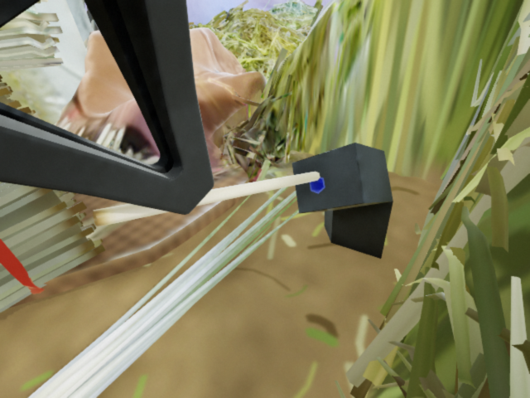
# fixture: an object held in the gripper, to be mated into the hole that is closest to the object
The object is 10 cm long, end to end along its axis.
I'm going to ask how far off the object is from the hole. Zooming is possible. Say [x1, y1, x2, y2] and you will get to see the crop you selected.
[250, 110, 350, 210]
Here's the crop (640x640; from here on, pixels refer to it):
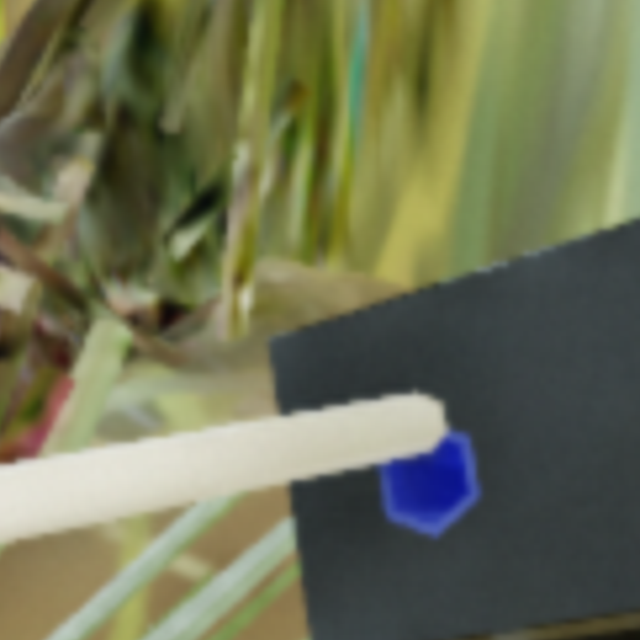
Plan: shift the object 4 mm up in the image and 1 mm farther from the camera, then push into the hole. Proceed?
Not yet. That move goes the wrong way. Tilt the object's back end 9° up in the image and 3° closer to the camera, pivoting on its leading end. Shift the object 4 mm down in the image and 1 mm farther from the camera. Then push it straight in.
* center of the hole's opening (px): x=427, y=478
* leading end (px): x=423, y=422
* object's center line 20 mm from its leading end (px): x=256, y=454
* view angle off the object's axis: 37°
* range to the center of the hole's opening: 14.8 cm
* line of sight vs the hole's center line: 33°
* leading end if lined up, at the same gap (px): x=405, y=477
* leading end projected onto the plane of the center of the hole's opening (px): x=445, y=424
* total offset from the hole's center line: 5 mm
